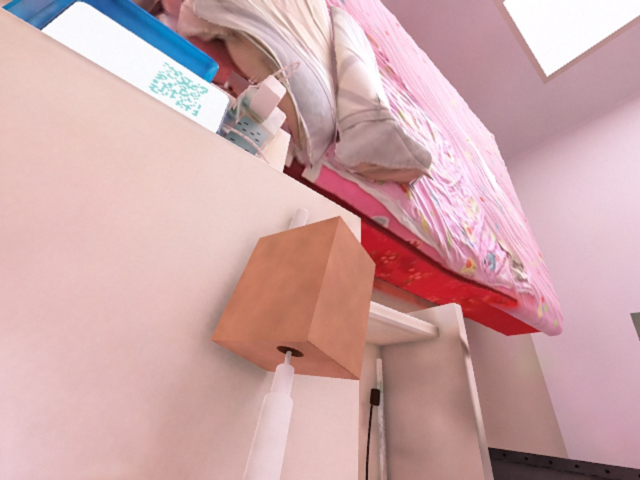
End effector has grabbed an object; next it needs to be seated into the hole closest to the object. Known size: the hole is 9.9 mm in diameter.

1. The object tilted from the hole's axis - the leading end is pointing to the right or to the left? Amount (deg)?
4° left

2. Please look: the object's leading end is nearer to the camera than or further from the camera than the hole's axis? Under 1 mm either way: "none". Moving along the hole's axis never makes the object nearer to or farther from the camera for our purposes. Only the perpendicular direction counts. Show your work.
Leading end at (289,351), hole at (290,351)
Gap along the axis ≈ 1.3 mm
Pushed straight in, it lands at (290,347)
Its miss has a component of 4.1 px nearer to the camera
Scale that way ≈ 0.84 px/mm
Offset = 4.1 / 0.84 = 4.9 mm
Answer: Nearer

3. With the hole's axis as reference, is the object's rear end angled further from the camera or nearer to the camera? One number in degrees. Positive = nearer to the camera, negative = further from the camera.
20
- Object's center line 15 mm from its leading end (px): (279,397)
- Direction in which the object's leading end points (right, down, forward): [0.10, -0.53, 0.84]
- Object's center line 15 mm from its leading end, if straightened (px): (274,402)
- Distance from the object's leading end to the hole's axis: 4.9 mm
